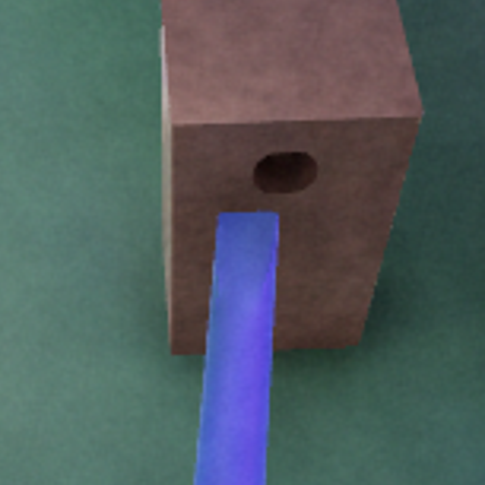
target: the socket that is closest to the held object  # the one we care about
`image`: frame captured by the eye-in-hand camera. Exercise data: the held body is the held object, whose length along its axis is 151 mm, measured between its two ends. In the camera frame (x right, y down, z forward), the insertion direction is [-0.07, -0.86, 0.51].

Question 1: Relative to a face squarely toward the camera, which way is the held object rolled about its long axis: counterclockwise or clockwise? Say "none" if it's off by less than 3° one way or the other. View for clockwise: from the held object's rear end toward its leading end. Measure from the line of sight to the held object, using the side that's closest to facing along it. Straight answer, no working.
counterclockwise
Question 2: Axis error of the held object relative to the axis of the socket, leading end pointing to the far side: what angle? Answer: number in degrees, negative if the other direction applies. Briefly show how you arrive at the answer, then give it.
If it were straight, the held object would be seen about 51° from end-on
It's seen about 50° from end-on
Its rear end leans 51 - 50 = 1° to the near side, so its leading end points to the far side
Final answer: 1
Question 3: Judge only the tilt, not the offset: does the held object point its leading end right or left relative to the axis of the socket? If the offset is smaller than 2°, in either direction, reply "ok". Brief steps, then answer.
Leading end at [248, 213]
30 mm back along its center line: [235, 401]
If it were straight, that would be at [271, 402]
The difference has a component of 35.6 px left
At about 8.09 px/mm, that's 35.6 / 8.09 = 4.4 mm
Its rear end leans asin(4.4 / 30) = 8° that way, so its leading end points right
Final answer: right
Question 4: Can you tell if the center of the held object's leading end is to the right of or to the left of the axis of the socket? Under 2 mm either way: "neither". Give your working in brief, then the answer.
Leading end at [248, 213], socket at [285, 173]
Gap along the axis ≈ 7.0 mm
Pushed straight in, it lands at [243, 174]
Its miss has a component of 41.2 px left
Scale that way ≈ 7.1 px/mm
Offset = 41.2 / 7.1 = 5.8 mm
Final answer: left
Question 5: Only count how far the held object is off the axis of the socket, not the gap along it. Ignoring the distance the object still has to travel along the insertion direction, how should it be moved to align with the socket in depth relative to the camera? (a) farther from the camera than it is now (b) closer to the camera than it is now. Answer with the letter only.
a
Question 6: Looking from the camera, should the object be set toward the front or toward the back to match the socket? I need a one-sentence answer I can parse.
It should be set toward the back.
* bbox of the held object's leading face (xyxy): [218, 210, 279, 216]
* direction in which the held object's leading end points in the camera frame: [0.08, -0.85, 0.52]
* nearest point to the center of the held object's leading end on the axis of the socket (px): [290, 212]
